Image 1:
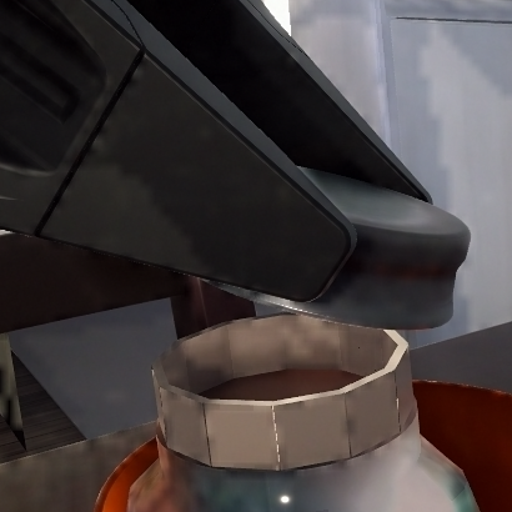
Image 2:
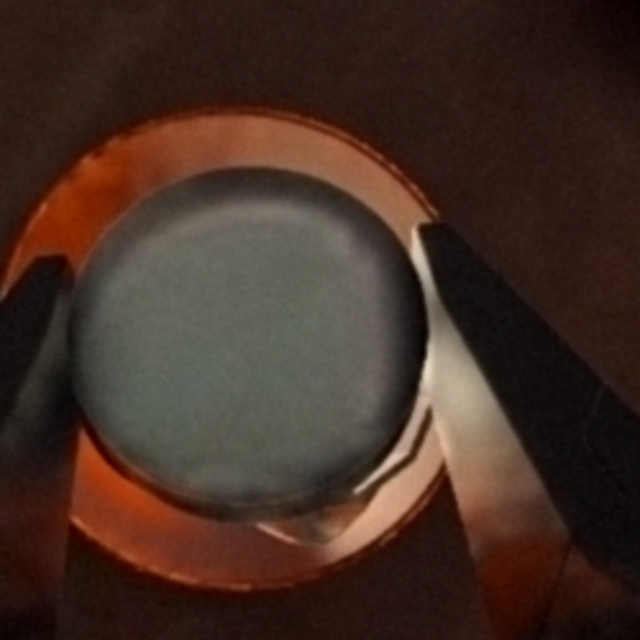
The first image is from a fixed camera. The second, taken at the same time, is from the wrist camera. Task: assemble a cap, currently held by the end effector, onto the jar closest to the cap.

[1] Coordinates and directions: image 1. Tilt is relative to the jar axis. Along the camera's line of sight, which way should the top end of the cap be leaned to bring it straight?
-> Toward the camera
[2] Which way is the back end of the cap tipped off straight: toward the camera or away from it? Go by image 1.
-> The back end is tipped away from the camera.
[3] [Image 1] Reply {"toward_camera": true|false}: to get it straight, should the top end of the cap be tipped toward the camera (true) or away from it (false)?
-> {"toward_camera": true}
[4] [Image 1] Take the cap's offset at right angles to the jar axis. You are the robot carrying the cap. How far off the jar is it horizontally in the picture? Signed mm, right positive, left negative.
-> +5.4 mm
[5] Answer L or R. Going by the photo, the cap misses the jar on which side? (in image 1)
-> R
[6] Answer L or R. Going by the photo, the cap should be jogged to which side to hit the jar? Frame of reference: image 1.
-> L
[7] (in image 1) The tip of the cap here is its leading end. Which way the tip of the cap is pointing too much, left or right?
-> It points too much to the left.
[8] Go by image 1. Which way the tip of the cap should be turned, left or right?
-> It should be turned to the right.
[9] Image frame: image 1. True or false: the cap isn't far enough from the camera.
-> False
